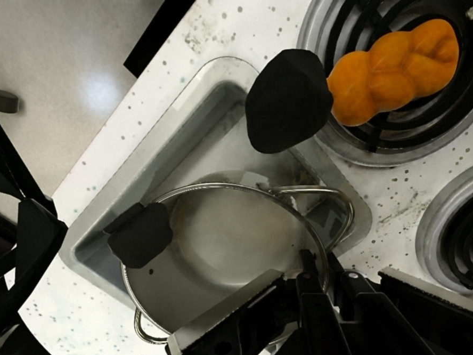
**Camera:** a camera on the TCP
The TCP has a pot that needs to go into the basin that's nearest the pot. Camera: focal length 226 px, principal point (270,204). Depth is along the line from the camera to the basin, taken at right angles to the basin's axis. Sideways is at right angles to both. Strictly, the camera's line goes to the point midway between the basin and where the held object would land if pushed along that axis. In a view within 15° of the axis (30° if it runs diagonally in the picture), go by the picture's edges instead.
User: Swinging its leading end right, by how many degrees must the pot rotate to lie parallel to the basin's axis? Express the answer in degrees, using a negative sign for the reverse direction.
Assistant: 0
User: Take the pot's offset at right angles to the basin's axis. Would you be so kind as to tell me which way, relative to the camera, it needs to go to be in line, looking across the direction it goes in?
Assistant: Away from the camera
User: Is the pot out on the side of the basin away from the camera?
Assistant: No
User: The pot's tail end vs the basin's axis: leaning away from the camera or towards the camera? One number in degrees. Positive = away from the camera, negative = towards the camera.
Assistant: -1
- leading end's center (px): (239,233)
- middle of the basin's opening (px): (207,241)
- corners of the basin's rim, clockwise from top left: (229,70), (362,226), (195,341), (66,256)
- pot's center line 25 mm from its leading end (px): (234,249)
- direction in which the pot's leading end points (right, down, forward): [0.01, -0.38, 0.92]
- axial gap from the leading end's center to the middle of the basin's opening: 2.9 mm
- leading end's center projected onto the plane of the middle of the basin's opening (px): (239,231)
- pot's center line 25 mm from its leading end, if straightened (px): (234,250)
